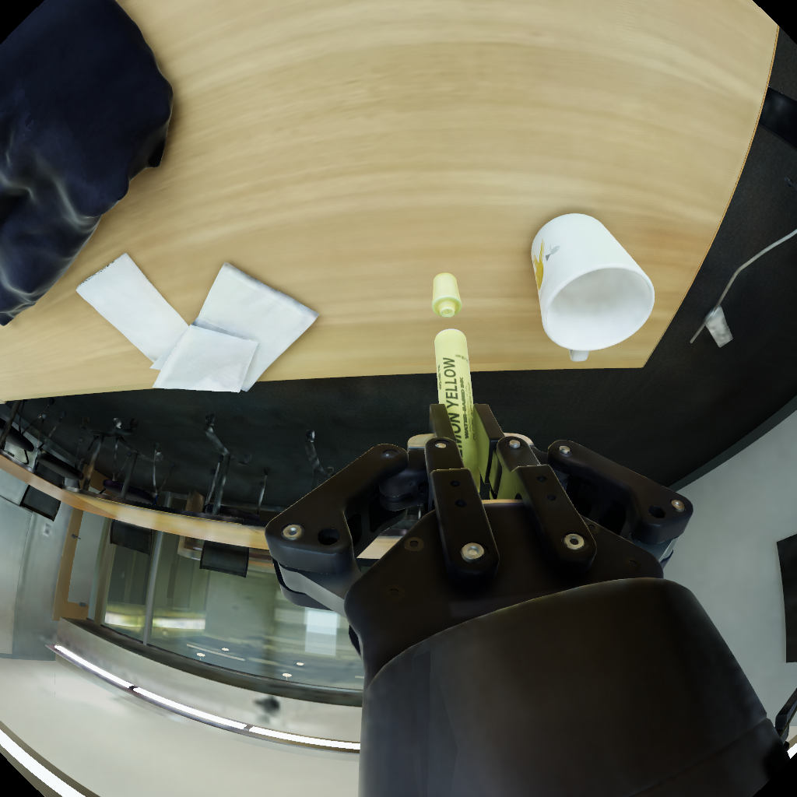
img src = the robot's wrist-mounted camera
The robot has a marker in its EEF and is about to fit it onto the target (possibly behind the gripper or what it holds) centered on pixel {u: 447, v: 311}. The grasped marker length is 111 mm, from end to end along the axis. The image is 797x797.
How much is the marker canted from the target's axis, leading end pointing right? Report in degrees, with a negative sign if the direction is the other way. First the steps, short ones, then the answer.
Leading end at [450, 338]
50 mm back along its center line: [457, 413]
If it were straight, that would be at [454, 414]
The difference has a component of 2.3 px right
At about 2.0 px/mm, that's 2.3 / 2.0 = 1.2 mm
Its back end leans asin(1.2 / 50) = 1° that way, so its leading end points left
Final answer: -1

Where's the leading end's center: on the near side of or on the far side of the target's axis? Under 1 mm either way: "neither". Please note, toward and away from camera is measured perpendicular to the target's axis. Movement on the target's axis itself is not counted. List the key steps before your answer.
Leading end at [450, 338], target at [447, 311]
Gap along the axis ≈ 20.6 mm
Pushed straight on, it lands at [448, 313]
Its miss has a component of 2.8 px to the far side
Scale that way ≈ 1.15 px/mm
Offset = 2.8 / 1.15 = 2.4 mm
Final answer: far side

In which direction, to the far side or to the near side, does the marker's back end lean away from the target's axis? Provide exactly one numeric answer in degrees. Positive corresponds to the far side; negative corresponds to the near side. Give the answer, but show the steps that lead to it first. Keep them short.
If it were straight, the marker would be seen about 49° from end-on
It's seen about 48° from end-on
Its back end leans 49 - 48 = 1° to the near side, so its leading end points to the far side
Final answer: -1
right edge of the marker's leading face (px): [465, 337]
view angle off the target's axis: 45°
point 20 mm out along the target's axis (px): [449, 335]
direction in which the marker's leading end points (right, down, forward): [0.01, -0.84, 0.55]
